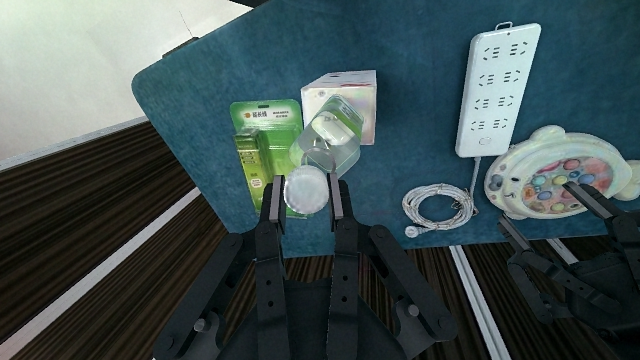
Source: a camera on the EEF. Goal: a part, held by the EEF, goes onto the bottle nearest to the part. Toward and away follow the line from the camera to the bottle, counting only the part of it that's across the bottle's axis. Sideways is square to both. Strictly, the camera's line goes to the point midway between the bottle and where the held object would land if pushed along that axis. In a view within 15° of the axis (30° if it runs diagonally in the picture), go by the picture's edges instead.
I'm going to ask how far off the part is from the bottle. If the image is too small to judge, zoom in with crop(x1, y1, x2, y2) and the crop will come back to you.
crop(260, 120, 360, 220)
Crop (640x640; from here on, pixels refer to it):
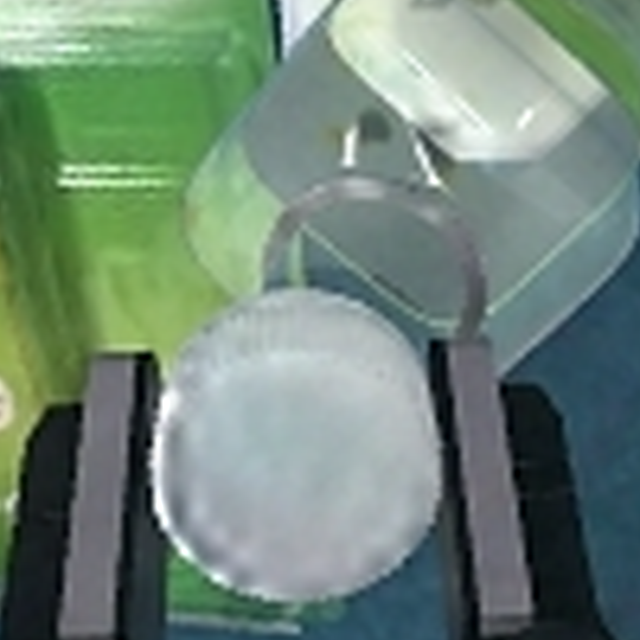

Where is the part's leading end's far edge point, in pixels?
(254, 520)

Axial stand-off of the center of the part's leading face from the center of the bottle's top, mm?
32 mm

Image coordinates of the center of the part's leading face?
(297, 412)

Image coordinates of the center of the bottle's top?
(372, 286)

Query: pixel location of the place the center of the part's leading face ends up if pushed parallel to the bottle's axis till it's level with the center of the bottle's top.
(356, 287)

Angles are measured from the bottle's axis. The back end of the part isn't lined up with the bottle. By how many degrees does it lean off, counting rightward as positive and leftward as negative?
+11.2°

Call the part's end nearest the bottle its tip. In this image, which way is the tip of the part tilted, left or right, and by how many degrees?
Left, 11.2 degrees

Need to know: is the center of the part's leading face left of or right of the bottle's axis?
left

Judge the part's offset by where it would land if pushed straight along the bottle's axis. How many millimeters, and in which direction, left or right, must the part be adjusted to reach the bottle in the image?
2 mm, right

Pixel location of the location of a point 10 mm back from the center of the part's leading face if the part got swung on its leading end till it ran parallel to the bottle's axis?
(275, 459)

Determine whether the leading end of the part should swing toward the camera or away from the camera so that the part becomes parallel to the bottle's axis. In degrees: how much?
11.2° toward

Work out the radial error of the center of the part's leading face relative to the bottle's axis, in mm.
2

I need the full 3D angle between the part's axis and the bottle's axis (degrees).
15.8
